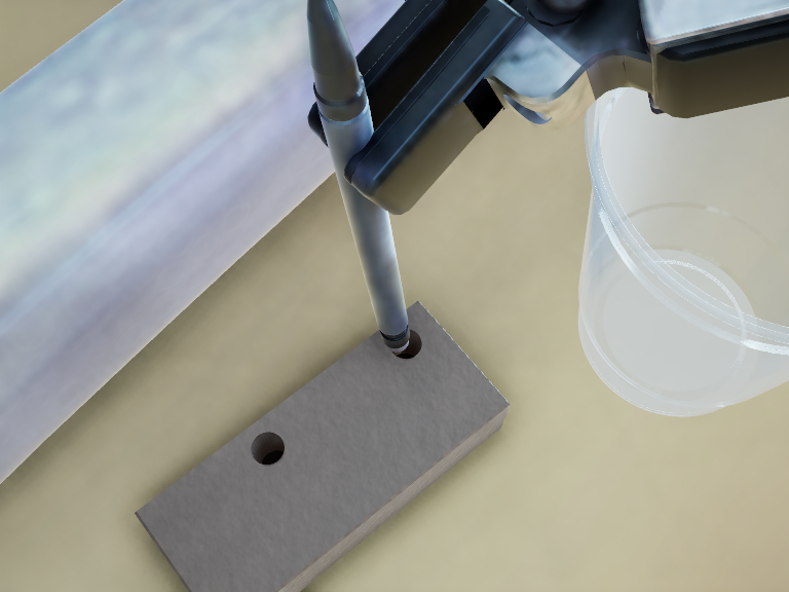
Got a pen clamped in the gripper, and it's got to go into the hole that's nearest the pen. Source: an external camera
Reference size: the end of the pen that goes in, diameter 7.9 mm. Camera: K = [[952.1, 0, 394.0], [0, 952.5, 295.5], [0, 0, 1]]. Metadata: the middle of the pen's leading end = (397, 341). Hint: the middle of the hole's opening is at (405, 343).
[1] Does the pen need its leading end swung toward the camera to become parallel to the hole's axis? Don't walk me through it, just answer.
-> yes
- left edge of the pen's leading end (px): (385, 341)
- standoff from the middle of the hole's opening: 8 mm

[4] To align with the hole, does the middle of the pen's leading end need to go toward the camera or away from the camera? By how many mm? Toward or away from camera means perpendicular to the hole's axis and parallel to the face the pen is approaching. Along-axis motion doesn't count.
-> 3 mm away

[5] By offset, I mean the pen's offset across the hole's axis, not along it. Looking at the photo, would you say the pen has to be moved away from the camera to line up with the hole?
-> Yes
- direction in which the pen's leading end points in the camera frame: [0.07, 0.35, 0.93]

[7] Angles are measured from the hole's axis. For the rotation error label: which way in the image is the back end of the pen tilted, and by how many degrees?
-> Left, 4°

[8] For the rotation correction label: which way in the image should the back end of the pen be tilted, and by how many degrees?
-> Right, 4°
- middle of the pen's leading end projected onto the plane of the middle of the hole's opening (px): (397, 352)
